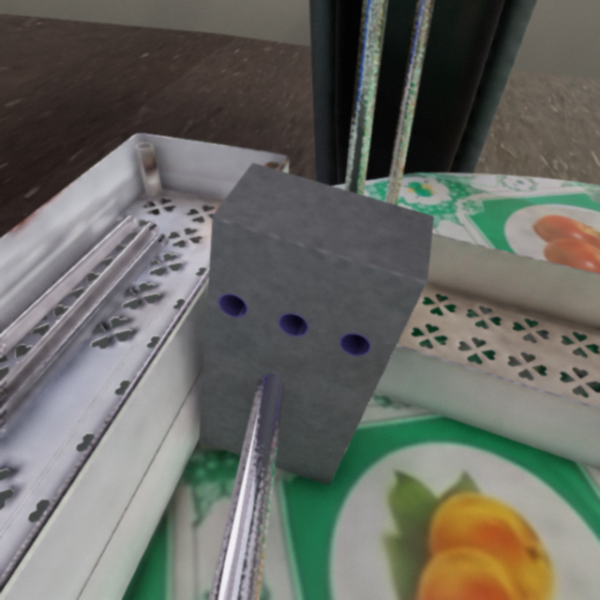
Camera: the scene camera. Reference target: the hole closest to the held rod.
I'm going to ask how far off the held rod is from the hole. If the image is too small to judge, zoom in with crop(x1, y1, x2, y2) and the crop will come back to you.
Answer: crop(180, 290, 360, 470)
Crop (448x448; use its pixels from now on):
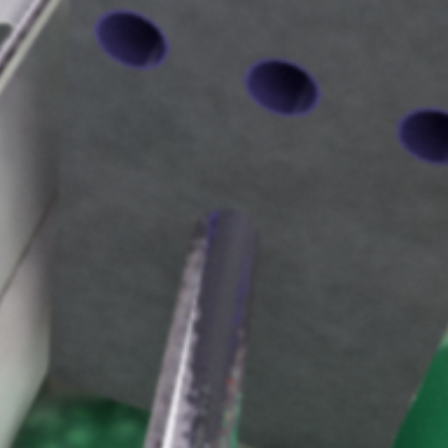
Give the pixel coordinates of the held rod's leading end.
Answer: (225, 239)
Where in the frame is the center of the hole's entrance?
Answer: (282, 88)
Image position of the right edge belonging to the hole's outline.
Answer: (315, 101)
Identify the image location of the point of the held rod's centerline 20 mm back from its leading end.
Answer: (207, 346)
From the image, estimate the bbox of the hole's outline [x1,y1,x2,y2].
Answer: [248, 61, 316, 113]
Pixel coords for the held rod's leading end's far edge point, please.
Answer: (216, 267)
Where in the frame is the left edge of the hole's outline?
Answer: (248, 75)
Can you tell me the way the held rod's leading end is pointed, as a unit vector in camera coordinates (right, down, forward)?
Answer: [0.03, -0.34, 0.94]
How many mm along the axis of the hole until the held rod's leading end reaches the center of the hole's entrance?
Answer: 24.6 mm
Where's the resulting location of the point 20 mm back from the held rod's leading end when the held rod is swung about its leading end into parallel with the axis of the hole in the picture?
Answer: (165, 395)
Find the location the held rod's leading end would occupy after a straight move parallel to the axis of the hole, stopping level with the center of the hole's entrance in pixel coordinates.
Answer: (284, 88)
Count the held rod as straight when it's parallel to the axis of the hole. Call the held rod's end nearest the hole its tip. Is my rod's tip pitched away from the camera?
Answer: Yes.
